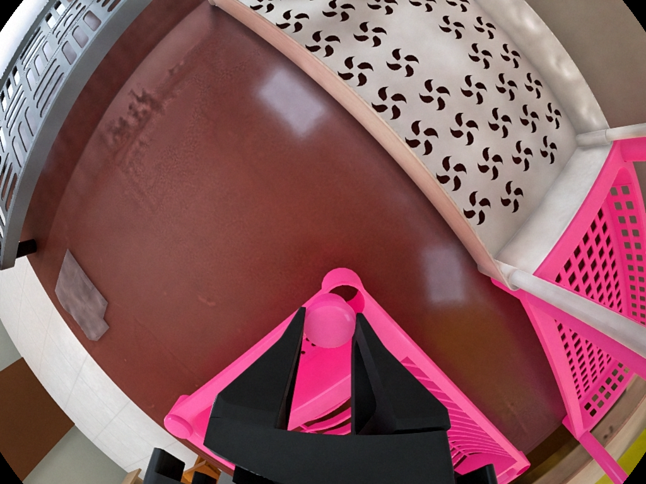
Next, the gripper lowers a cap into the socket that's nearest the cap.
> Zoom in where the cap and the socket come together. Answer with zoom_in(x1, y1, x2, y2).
zoom_in(290, 230, 420, 360)
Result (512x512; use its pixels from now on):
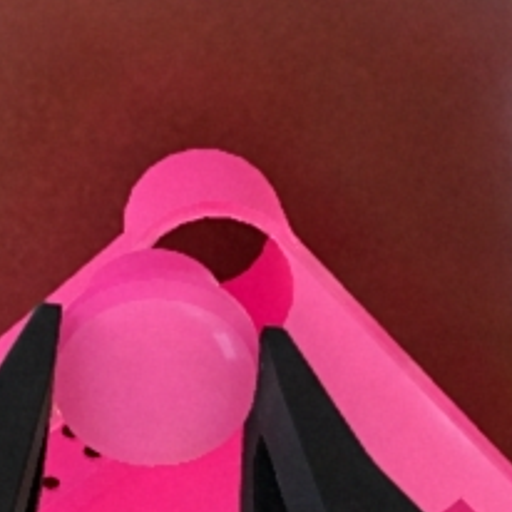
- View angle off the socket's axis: 23 degrees
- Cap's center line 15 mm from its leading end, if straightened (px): (153, 359)
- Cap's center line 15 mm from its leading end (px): (154, 367)
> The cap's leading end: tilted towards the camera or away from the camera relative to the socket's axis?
Towards
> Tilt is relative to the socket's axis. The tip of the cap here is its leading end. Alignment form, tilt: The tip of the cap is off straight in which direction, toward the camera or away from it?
The tip is off straight by 5° toward the camera.
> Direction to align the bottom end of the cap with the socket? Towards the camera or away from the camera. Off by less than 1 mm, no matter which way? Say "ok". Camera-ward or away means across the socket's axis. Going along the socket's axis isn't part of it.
Towards
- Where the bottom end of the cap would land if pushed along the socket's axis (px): (152, 309)
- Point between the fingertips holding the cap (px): (157, 344)
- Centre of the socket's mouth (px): (215, 290)
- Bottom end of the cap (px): (152, 314)
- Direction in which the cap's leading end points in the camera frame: [0.00, -0.25, 0.97]
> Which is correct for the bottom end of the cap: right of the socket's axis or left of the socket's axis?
Left
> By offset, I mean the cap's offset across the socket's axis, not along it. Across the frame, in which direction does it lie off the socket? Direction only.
left
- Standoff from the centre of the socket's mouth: 1.7 mm
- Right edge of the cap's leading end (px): (225, 307)
